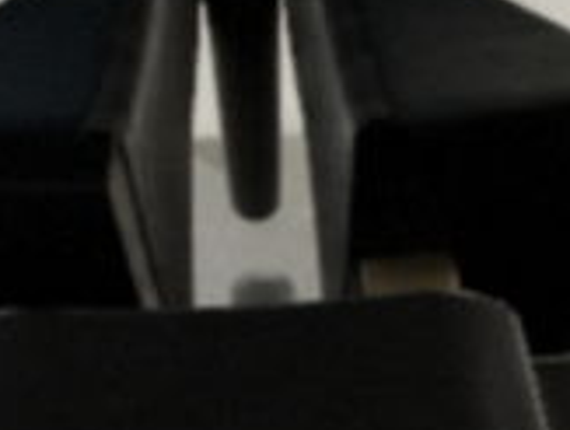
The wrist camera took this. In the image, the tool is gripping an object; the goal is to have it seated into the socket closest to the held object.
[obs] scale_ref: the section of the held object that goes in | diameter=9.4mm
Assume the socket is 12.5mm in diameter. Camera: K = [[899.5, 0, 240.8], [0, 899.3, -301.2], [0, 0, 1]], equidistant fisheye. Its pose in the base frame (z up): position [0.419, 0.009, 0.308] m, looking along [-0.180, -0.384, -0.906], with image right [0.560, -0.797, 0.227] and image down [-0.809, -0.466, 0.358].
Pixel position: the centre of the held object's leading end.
[256, 212]
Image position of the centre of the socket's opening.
[262, 295]
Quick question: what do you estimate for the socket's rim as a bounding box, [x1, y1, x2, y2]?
[229, 268, 295, 322]
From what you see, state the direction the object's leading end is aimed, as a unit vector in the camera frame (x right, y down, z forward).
[0.05, 0.92, 0.39]
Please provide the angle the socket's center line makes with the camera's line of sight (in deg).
30°
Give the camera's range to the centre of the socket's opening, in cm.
18.3 cm
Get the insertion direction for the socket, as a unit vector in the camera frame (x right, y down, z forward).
[0.04, 0.93, 0.38]
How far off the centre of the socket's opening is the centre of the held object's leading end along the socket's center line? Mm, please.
32.7 mm
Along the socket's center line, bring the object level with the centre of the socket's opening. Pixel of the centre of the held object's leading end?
[260, 305]
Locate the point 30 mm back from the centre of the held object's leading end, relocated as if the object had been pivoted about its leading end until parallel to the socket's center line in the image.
[251, 93]
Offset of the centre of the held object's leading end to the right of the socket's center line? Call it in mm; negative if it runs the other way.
-0.4
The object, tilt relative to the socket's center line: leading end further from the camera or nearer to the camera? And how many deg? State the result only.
Further, 1°
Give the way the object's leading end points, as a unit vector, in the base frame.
[-0.79, -0.62, -0.01]
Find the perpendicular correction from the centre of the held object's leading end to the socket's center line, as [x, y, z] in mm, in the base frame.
[0.6, -0.7, -2.4]
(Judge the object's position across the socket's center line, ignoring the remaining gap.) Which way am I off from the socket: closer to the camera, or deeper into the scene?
Closer to the camera.
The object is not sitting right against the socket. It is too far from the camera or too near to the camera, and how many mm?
Too near to the camera, by 2.5 mm.
